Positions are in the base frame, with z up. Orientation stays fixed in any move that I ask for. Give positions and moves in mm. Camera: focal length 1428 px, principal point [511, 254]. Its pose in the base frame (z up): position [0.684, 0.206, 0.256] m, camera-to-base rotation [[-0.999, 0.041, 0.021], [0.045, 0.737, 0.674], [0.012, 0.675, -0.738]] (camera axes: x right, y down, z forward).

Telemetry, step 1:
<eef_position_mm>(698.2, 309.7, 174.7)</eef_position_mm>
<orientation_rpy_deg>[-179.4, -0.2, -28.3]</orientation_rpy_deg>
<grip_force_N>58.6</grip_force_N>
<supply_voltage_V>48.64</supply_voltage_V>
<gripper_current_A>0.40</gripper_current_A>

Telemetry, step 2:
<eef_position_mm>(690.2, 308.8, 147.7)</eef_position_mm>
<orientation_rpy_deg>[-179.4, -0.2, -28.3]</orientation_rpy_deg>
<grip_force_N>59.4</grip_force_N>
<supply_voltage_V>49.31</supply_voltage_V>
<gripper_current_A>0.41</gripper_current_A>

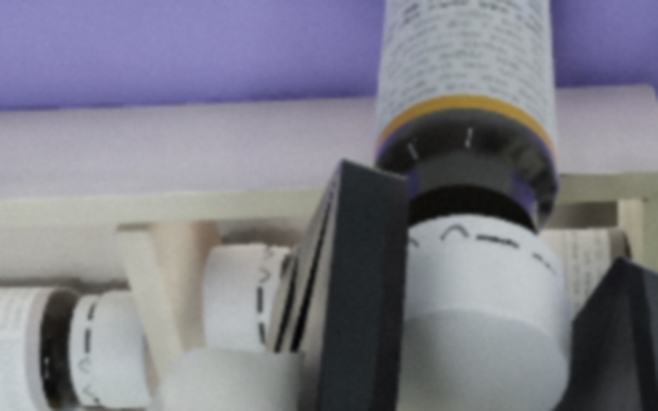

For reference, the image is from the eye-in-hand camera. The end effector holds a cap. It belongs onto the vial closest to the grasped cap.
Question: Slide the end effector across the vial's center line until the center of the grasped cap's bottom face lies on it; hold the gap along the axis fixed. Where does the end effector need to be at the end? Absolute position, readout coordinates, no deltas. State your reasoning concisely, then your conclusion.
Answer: Now at (690.2, 308.8, 147.7)
Move by (1.5, 9.6, 0.0)
x: 690.2 + 1.5 = 691.7
y: 308.8 + 9.6 = 318.4
z: 147.7 + 0.0 = 147.7
So: (691.7, 318.4, 147.7)
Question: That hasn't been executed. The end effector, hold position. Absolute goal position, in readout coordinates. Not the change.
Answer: (690.2, 308.8, 147.7)
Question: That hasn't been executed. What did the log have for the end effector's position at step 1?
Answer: (698.2, 309.7, 174.7)
